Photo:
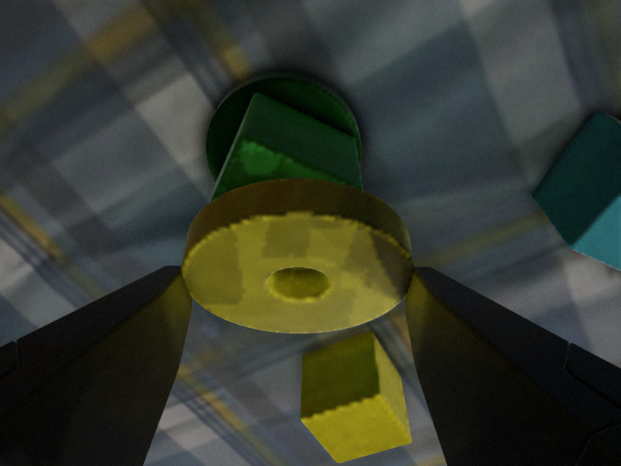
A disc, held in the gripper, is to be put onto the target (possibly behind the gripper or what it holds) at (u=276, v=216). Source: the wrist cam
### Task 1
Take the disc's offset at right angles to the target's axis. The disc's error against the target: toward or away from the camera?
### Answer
Toward
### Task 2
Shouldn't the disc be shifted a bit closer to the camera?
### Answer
No
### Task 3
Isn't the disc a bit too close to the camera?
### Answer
Yes
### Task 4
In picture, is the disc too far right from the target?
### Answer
Yes
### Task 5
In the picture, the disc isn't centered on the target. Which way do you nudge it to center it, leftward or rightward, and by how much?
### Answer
Leftward, 5 mm
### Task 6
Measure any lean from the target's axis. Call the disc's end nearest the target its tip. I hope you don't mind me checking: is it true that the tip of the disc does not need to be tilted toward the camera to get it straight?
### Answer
Yes
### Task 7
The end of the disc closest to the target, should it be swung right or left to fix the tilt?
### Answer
It should be swung right.
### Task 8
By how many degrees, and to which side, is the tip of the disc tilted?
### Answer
3° to the left
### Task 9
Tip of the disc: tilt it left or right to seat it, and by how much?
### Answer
Right by 3°
